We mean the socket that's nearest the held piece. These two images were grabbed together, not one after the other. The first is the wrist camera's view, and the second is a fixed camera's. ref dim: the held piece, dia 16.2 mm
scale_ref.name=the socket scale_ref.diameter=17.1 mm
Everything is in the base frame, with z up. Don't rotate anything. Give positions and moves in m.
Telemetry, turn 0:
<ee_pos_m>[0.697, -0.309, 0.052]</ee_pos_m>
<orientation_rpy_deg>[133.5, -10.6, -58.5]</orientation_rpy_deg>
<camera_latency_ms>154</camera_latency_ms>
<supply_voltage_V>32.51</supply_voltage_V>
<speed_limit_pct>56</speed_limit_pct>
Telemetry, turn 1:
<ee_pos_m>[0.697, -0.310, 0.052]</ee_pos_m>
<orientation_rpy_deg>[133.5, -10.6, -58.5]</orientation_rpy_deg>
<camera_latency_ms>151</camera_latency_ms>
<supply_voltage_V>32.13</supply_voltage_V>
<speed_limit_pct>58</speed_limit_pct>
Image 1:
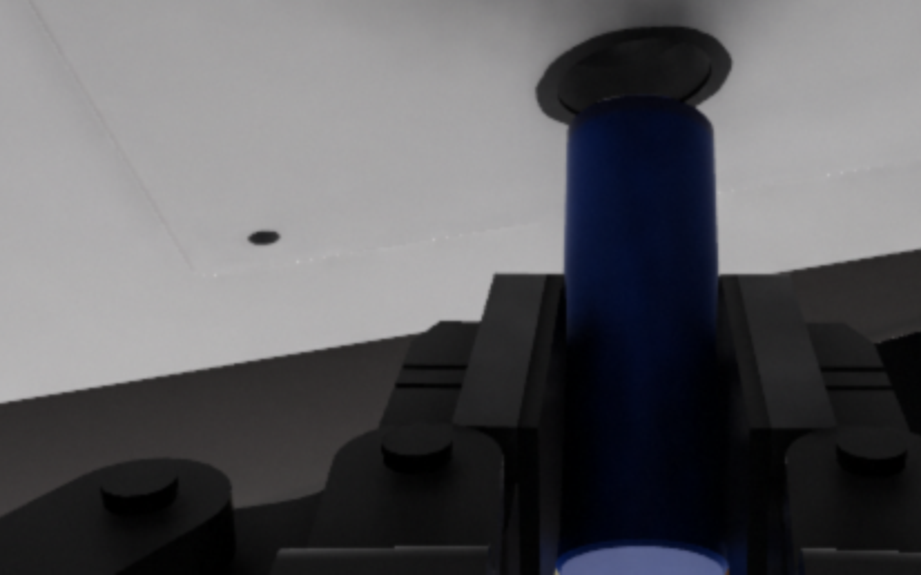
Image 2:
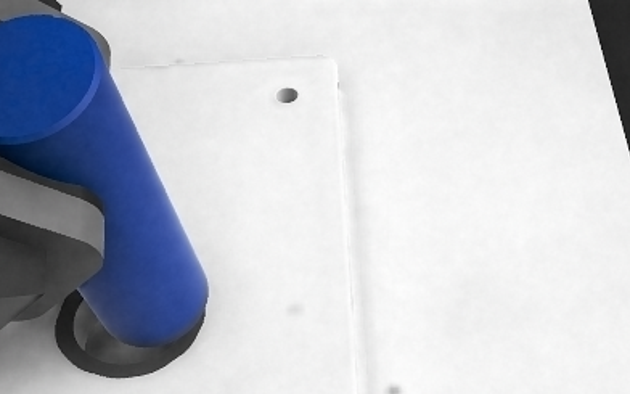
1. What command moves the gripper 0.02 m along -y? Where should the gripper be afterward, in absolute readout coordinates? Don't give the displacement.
[0.697, -0.330, 0.052]
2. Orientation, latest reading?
[133.5, -10.6, -58.5]
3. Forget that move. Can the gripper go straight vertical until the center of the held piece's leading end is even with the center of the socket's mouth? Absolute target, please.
[0.697, -0.310, 0.048]
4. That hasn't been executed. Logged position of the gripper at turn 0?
[0.697, -0.309, 0.052]
